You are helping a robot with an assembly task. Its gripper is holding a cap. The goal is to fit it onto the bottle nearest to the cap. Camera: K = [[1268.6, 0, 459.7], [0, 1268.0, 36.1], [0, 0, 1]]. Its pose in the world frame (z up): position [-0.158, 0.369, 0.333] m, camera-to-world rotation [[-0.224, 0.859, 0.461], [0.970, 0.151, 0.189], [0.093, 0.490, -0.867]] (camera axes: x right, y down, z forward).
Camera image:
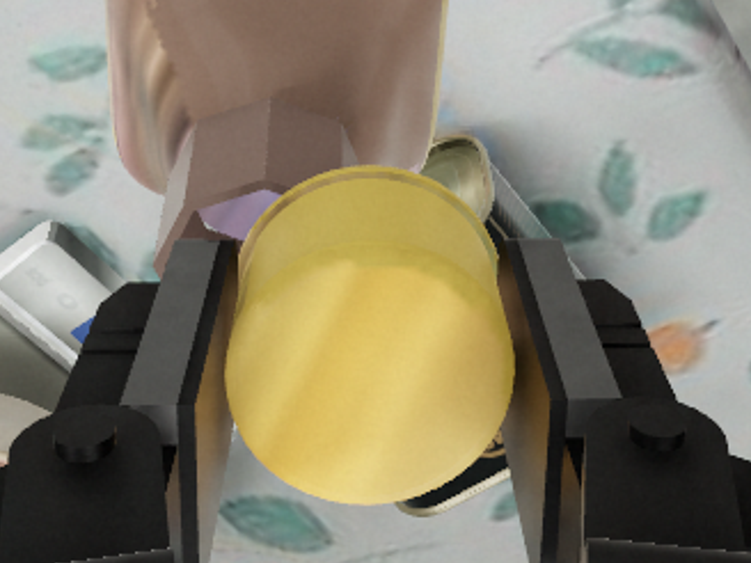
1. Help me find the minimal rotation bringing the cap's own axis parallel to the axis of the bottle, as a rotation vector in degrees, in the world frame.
[-4, 15, 0]
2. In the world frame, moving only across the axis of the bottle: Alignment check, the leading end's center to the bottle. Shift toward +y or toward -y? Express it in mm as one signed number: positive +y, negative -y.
-12.6
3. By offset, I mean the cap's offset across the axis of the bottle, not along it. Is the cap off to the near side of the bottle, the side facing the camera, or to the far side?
near
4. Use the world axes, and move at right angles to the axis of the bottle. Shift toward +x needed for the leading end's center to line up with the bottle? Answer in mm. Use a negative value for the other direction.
3.0
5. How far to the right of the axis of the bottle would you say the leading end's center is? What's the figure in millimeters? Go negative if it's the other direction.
12.9
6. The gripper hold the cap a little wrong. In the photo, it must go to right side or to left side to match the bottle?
Left side
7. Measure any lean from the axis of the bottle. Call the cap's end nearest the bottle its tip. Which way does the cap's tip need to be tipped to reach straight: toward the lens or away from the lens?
Toward the lens, by 15°.
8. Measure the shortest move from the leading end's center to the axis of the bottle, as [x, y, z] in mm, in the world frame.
[3.0, -12.6, 0.0]
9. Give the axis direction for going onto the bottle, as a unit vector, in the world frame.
[0.00, 0.00, -1.00]
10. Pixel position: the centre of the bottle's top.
[263, 267]
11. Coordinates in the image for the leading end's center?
[368, 291]
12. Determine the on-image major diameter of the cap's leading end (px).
269 px
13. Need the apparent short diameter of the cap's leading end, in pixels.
245 px
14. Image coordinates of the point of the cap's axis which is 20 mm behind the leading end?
[370, 373]
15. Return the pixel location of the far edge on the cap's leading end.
[364, 411]
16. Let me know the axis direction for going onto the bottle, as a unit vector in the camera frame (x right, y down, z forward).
[-0.09, -0.49, 0.87]
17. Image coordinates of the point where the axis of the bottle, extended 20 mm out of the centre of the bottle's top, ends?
[255, 384]
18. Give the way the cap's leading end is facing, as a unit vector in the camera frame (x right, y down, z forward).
[-0.08, -0.24, 0.97]
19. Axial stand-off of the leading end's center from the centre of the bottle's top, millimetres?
5.6 mm
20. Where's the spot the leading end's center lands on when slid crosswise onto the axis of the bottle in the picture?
[261, 298]
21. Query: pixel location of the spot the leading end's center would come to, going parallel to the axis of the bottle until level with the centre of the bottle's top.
[367, 261]
